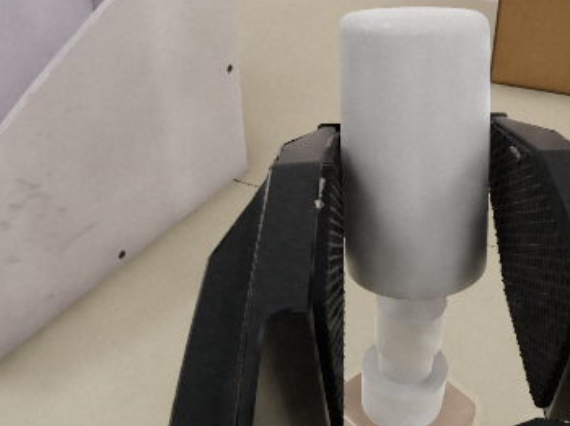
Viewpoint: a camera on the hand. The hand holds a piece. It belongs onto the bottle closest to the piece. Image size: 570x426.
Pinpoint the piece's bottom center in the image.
(416, 264)

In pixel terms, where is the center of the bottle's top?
(412, 296)

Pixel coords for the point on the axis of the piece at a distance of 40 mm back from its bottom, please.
(413, 28)

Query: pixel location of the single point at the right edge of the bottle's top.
(448, 299)

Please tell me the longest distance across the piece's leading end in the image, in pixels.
141 px

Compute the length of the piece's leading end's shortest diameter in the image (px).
67 px

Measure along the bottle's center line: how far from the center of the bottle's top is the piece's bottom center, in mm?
18 mm

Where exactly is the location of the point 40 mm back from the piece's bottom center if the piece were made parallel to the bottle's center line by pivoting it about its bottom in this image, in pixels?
(436, 46)

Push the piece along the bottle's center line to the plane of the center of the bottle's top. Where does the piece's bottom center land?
(409, 329)

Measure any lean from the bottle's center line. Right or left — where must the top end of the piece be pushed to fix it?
It must be pushed to the right.

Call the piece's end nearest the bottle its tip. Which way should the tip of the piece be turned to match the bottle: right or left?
Left

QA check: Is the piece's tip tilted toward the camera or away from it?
The tip is tilted 14° toward the camera.

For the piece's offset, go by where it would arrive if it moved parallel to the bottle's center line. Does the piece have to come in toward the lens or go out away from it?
out

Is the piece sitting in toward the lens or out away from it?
in
